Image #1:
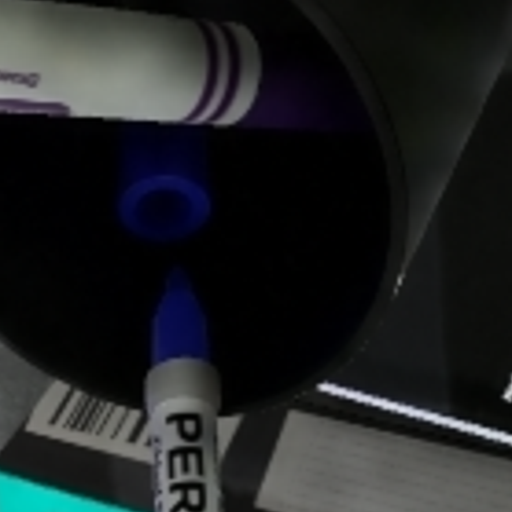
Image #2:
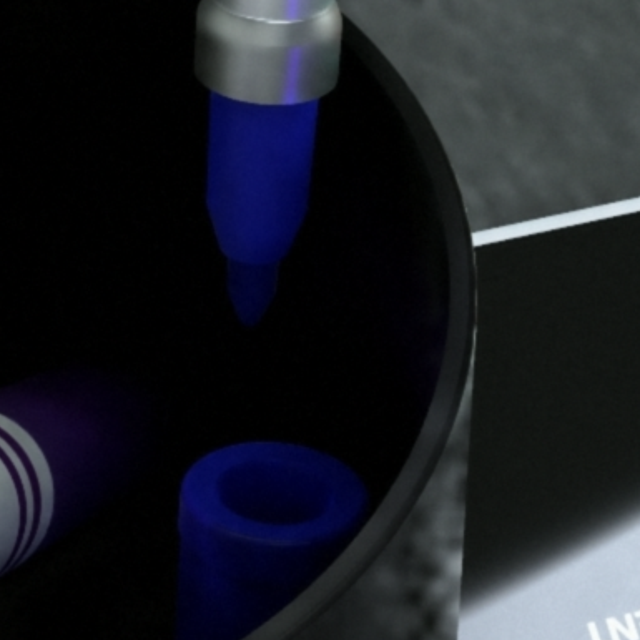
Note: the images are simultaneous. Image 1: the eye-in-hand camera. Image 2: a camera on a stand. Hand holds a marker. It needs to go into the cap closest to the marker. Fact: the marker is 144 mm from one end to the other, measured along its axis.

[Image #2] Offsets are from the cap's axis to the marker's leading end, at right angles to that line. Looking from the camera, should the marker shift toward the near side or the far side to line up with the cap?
Near side
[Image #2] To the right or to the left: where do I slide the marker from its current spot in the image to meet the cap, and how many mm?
To the right, 3 mm
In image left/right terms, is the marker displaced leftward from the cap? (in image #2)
Yes
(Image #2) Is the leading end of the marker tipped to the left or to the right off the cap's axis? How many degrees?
1 degree right
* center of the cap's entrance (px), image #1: (163,210)
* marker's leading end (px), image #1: (177,268)
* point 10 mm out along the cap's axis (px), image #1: (164,254)
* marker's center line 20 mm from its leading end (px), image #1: (181,365)
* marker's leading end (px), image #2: (248,321)
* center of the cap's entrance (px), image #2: (275,490)
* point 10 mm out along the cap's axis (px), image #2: (284,390)
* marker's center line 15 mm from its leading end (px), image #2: (260,161)
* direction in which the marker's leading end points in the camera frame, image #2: [-0.09, 0.87, 0.48]
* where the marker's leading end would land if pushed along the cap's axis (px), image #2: (235,480)
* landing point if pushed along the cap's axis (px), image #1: (175,197)
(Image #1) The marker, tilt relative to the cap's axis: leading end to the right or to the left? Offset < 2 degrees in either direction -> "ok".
ok
